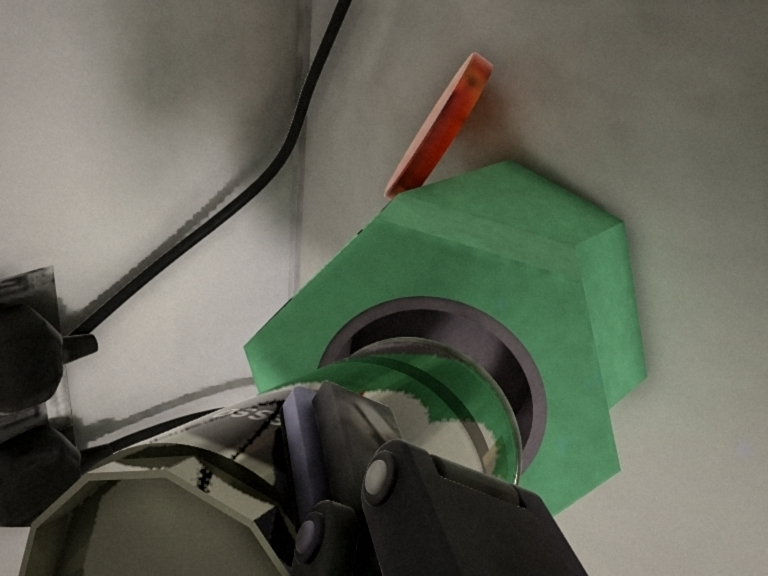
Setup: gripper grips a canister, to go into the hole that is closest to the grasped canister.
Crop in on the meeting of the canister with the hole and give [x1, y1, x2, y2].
[130, 116, 590, 576]
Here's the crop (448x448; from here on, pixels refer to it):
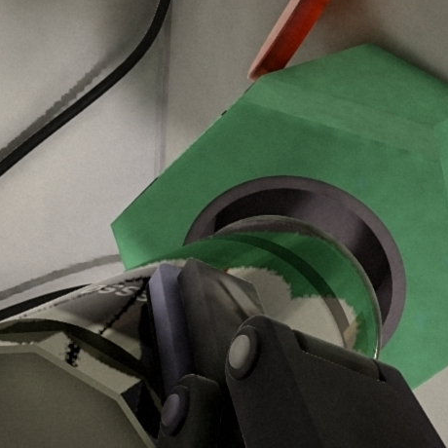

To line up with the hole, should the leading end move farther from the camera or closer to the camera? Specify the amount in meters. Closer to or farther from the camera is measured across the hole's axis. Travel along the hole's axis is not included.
0.0005 m closer

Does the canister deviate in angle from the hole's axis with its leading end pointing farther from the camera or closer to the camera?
farther

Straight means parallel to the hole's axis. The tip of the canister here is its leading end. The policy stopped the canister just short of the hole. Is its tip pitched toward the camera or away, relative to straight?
Its tip is pitched away from the camera.

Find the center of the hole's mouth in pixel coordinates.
(289, 284)

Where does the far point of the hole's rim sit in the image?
(264, 366)

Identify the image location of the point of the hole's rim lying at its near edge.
(316, 192)

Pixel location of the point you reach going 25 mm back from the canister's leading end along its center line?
(250, 342)

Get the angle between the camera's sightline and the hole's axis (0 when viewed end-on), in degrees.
28

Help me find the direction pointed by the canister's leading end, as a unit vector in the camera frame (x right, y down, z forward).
[0.38, -0.09, 0.92]

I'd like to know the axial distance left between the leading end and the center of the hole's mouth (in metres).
0.0273

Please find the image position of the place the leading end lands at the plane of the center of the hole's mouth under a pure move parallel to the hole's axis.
(287, 284)

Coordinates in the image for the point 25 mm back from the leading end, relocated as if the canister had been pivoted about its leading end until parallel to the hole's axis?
(265, 359)
